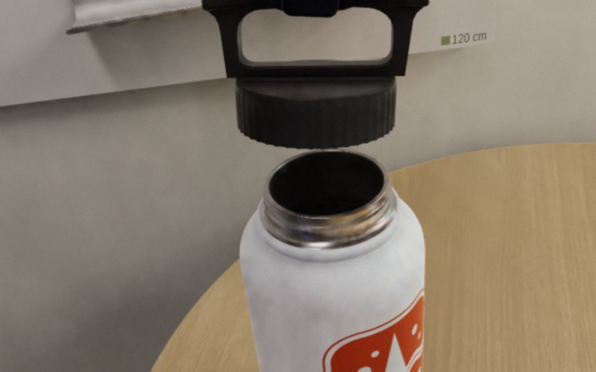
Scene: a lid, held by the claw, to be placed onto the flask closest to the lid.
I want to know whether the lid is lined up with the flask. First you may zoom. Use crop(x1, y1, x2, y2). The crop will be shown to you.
crop(200, 40, 470, 310)
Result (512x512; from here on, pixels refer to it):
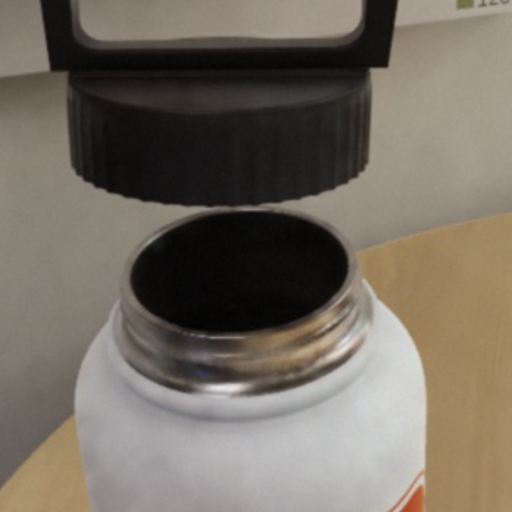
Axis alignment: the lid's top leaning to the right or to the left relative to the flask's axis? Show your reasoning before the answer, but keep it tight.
Leading end at (219, 157)
30 mm back along its center line: (218, 27)
If it were straight, that would be at (208, 35)
The difference has a component of 10.0 px to the right
At about 4.57 px/mm, that's 10.0 / 4.57 = 2.2 mm
Its top leans asin(2.2 / 30) = 4° that way, so its leading end points to the left
Final answer: right
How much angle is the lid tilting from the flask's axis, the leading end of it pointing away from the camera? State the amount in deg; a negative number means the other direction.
-11
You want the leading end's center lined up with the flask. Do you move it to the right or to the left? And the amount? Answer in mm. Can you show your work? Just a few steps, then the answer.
Leading end at (219, 157), flask at (237, 265)
Gap along the axis ≈ 29.9 mm
Pushed straight on, it lands at (228, 264)
Its miss has a component of 9.3 px to the left
Scale that way ≈ 4.12 px/mm
Offset = 9.3 / 4.12 = 2.3 mm
Final answer: right, 2.3 mm
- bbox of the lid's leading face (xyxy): [71, 115, 369, 208]
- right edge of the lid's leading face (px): (368, 154)
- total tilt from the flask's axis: 12 degrees
